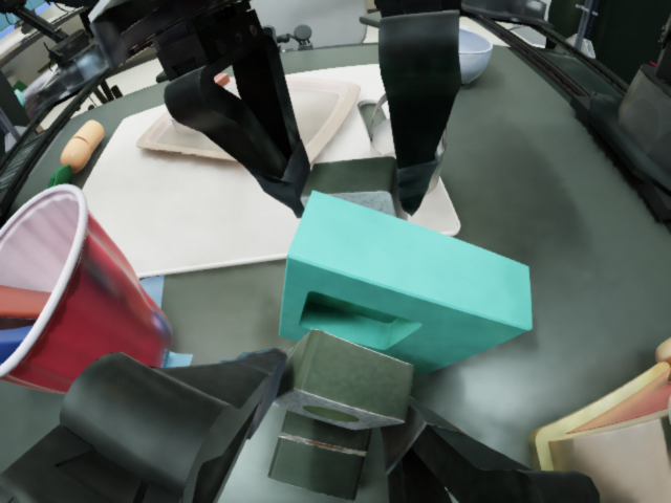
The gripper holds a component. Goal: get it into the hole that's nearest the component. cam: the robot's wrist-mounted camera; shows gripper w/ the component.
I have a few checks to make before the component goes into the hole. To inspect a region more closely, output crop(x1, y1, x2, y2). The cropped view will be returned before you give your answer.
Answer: crop(240, 243, 500, 503)
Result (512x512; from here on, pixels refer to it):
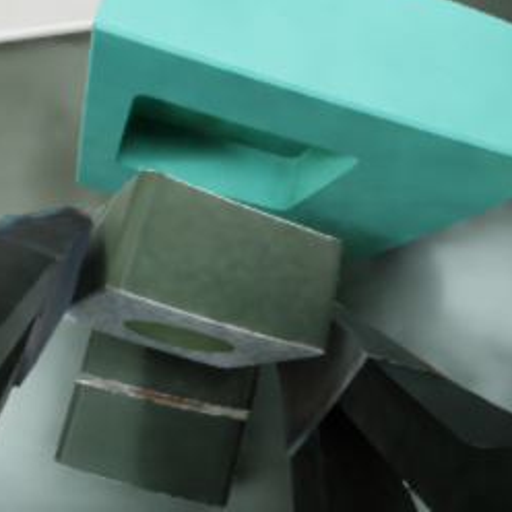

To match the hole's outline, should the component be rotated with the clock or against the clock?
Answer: against

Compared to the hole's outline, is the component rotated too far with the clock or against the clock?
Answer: with

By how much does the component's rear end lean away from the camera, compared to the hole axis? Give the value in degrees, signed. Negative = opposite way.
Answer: -7

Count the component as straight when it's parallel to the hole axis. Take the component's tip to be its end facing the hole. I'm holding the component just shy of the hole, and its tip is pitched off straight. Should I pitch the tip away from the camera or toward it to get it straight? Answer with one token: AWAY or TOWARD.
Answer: TOWARD

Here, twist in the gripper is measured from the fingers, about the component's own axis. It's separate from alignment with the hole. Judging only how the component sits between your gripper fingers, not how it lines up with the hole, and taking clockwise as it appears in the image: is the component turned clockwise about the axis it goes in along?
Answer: Yes

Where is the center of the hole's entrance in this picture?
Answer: (223, 163)

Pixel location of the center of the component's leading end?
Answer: (205, 228)

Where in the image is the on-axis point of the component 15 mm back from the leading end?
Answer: (186, 304)

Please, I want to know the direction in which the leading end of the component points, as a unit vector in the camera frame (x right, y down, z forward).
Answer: [0.23, -0.74, 0.63]

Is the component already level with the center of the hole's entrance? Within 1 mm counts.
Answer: no

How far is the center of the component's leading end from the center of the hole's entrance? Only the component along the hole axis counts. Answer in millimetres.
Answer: 13.3 mm

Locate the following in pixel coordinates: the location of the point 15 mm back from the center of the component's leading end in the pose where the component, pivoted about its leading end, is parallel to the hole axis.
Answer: (185, 306)

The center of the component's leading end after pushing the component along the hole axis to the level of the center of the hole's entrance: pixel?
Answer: (221, 162)
